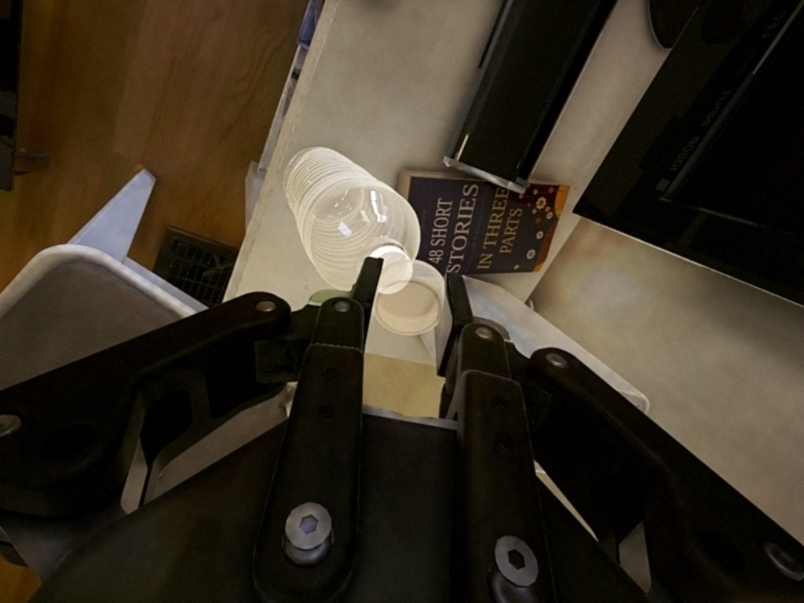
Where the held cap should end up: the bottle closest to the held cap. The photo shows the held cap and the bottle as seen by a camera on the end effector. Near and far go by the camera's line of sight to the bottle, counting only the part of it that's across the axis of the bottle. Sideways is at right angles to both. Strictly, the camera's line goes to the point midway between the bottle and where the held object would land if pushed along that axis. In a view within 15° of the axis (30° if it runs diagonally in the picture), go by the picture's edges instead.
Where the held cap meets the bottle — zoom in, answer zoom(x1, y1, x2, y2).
zoom(290, 140, 470, 320)
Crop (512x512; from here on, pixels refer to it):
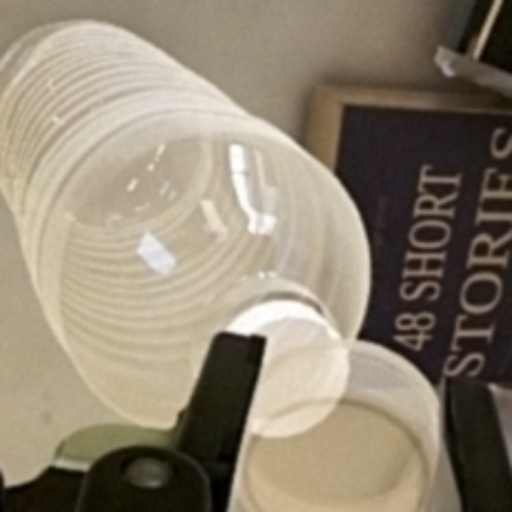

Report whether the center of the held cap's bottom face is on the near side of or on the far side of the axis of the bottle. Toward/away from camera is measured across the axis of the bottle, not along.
near side

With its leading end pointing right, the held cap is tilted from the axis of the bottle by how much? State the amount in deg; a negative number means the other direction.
23

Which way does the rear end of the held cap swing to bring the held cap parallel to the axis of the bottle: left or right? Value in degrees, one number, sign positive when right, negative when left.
23
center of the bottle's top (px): (287, 378)
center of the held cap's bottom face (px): (339, 428)
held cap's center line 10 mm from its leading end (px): (336, 471)
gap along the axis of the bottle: 28.2 mm
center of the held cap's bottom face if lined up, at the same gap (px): (353, 465)
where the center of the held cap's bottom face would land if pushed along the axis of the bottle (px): (273, 345)
